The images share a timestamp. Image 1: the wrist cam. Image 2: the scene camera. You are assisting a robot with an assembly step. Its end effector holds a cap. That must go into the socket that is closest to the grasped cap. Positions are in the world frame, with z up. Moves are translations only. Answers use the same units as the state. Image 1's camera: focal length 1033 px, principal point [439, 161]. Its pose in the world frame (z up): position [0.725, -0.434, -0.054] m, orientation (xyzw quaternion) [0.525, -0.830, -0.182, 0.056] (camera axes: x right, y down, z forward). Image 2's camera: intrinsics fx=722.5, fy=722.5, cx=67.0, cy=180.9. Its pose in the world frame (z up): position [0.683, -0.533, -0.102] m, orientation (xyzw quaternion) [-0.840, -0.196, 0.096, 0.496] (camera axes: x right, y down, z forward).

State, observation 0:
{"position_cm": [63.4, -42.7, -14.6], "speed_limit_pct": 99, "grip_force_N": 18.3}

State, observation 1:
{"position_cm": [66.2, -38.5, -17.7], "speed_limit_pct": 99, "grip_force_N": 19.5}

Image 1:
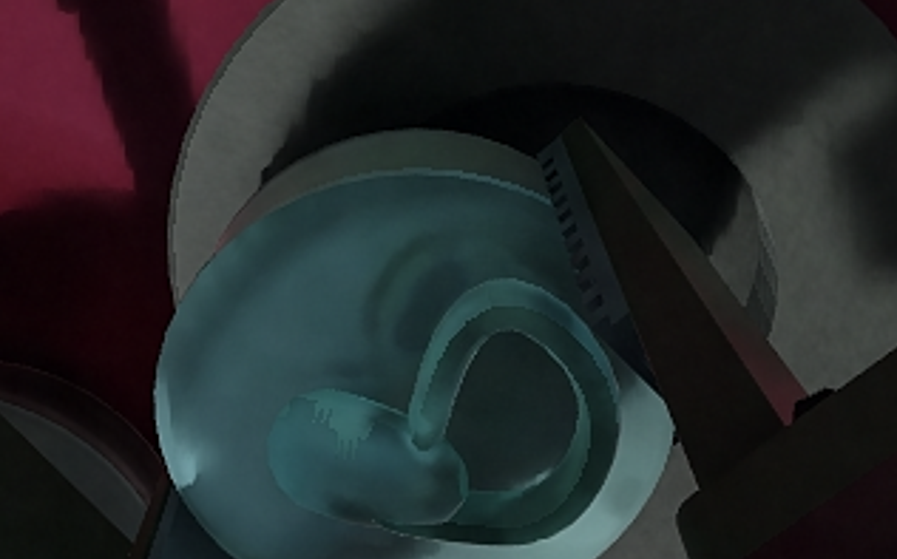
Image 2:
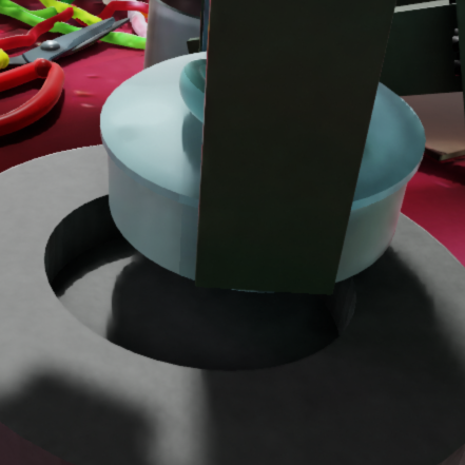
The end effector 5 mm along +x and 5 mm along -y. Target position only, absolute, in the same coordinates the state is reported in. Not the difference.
[66.7, -39.0, -17.7]
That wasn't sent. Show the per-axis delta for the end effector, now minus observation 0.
[2.8, 4.2, -3.1]
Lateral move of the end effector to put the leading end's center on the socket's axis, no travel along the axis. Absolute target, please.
[65.6, -40.4, -17.7]
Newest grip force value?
19.5 N
